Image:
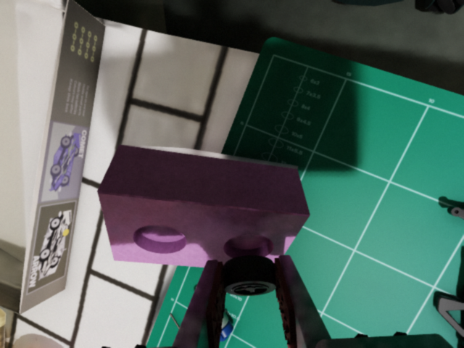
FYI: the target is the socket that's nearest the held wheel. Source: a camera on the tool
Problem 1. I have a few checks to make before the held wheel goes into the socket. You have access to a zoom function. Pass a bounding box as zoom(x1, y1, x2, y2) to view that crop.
zoom(170, 190, 300, 320)
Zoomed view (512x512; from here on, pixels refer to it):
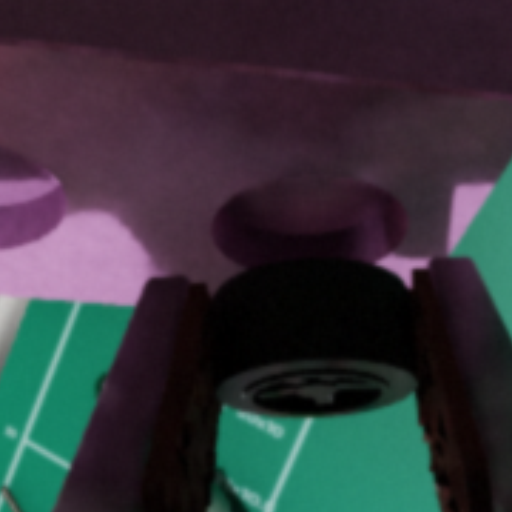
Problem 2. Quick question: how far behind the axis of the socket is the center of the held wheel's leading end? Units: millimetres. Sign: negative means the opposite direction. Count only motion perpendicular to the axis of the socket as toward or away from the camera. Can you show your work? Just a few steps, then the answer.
Leading end at x=309, y=294, socket at x=309, y=230
Gap along the axis ≈ 12.6 mm
Pushed straight in, it lands at x=304, y=202
Its miss has a component of 27.7 px toward the viewer
Scale that way ≈ 4.0 px/mm
Offset = 27.7 / 4.0 = 6.9 mm
=> -6.9
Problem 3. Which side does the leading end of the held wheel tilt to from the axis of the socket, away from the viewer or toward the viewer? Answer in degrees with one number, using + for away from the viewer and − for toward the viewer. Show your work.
If it were straight, the held wheel would be seen about 63° from end-on
It's seen about 70° from end-on
Its rear end leans 70 - 63 = 7° away from the viewer, so its leading end points toward the viewer
=> -7
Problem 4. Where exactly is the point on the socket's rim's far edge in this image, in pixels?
x=312, y=278
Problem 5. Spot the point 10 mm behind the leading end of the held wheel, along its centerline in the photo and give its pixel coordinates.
x=315, y=381
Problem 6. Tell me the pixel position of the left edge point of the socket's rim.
x=211, y=235
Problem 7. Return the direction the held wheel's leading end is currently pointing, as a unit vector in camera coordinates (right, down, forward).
[-0.03, -0.78, 0.63]
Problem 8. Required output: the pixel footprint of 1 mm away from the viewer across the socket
3.9
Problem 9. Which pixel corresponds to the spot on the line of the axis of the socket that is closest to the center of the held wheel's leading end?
x=315, y=320
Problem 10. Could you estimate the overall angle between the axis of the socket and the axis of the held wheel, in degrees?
7 degrees
